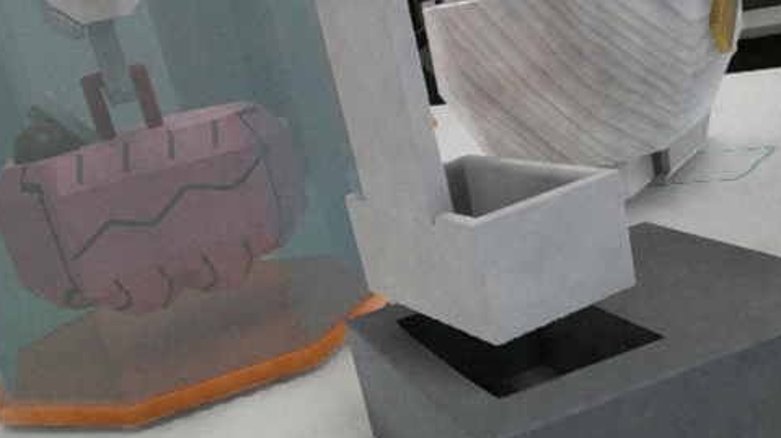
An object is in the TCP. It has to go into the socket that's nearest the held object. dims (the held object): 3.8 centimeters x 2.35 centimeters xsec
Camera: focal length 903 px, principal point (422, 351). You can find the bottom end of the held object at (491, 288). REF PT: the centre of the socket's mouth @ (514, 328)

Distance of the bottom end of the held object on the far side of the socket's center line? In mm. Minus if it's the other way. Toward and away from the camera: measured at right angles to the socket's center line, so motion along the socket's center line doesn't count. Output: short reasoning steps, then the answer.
Bottom at (491, 288), socket at (514, 328)
Gap along the axis ≈ 7.0 mm
Pushed straight in, it lands at (499, 332)
Its miss has a component of 0.7 px towards the camera
Scale that way ≈ 2.4 px/mm
Offset = 0.7 / 2.4 = 0.3 mm
=> -0.3
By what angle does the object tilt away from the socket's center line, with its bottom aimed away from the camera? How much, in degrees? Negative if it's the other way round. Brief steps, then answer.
Bottom at (491, 288)
30 mm back along its center line: (448, 83)
If it were straight, that would be at (451, 82)
The difference has a component of 0.3 px towards the camera
At about 0.75 px/mm, that's 0.3 / 0.75 = 0.4 mm
Its tail end leans asin(0.4 / 30) = 1° that way, so its bottom points away from the camera
=> 1
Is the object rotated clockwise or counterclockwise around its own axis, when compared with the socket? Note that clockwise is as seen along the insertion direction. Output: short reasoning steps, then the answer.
Across its bottom, its midline runs from (425, 315) to (553, 263)
Matched to the socket, that would run from (420, 313) to (558, 264)
So it's rolled about 7° counterclockwise
=> Counterclockwise
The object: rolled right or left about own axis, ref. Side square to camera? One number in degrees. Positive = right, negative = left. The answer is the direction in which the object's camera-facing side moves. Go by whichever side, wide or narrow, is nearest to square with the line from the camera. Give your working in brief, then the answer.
Across its bottom, its midline runs from (425, 315) to (553, 263)
Square to the camera, that would run from (415, 304) to (568, 272)
So it's rolled about 29° right
=> 29
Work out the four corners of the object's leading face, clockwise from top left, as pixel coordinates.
(369, 291), (487, 245), (637, 285), (496, 347)
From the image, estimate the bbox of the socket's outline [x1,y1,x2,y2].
[391, 276, 666, 400]
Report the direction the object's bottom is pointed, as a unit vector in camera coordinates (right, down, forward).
[0.22, 0.90, 0.38]
